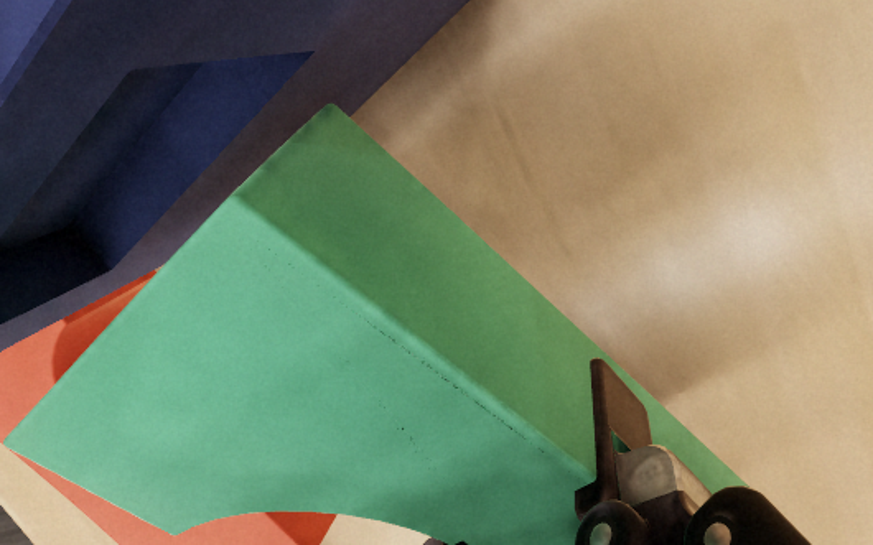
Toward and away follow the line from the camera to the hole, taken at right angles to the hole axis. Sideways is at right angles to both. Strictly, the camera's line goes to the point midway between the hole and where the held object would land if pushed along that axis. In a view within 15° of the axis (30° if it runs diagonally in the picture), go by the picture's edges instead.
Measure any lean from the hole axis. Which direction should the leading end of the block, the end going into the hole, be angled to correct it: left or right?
right
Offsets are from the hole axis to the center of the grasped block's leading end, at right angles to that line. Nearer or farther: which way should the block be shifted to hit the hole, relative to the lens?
Nearer
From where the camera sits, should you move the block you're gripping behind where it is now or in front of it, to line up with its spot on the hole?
In front
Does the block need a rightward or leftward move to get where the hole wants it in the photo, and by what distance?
Rightward, 1 mm
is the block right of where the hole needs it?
no
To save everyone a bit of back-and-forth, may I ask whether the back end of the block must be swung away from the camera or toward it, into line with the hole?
Toward
